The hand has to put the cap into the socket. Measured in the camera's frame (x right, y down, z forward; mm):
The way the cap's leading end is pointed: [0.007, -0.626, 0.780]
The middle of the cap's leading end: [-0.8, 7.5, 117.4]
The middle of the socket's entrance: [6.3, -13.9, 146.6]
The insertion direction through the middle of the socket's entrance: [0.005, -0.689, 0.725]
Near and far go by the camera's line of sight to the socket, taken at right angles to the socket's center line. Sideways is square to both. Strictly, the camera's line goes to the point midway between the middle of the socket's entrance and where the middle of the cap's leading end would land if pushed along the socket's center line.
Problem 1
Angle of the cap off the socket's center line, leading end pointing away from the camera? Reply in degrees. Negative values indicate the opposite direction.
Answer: 5
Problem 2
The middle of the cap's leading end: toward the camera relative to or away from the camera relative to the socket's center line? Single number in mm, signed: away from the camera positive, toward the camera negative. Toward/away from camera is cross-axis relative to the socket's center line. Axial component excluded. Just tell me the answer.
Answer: -5
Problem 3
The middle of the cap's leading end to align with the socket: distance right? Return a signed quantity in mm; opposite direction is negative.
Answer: 7
